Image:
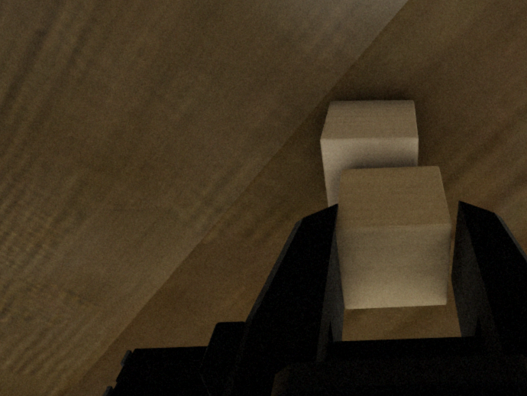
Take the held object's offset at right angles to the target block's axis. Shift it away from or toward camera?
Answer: Toward
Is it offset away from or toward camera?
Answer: Away
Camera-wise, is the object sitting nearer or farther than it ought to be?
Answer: farther
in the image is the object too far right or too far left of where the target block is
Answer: too far right
